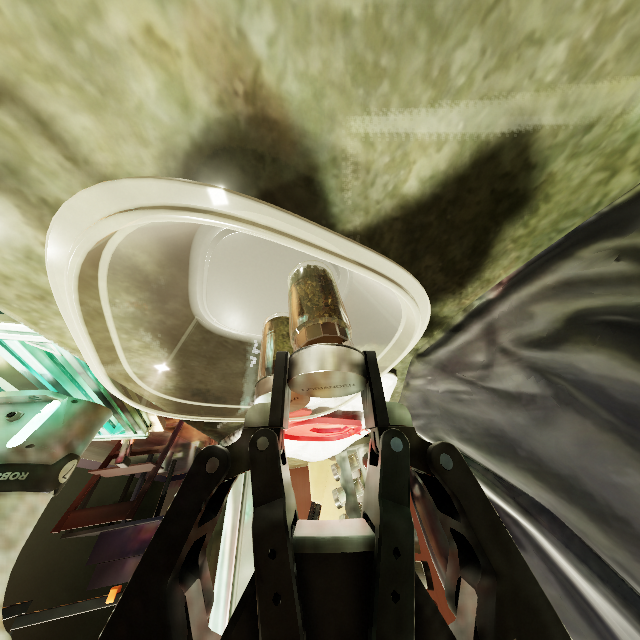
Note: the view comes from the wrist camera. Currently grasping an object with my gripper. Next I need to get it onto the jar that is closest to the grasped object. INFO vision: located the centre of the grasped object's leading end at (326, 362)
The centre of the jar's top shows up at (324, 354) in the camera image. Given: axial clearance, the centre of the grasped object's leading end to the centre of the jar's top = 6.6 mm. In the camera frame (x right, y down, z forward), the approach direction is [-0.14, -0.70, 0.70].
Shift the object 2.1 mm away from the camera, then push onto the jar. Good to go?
No. Tilt the object's tail end 8° right and 7° towards the camera, pivoting on its leading end. Then make that move, and guide it straight on.
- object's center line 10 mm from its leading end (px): (327, 378)
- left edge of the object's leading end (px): (289, 364)
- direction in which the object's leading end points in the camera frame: [-0.02, -0.80, 0.61]
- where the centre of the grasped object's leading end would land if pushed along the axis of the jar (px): (325, 352)
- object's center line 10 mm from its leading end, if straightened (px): (329, 377)
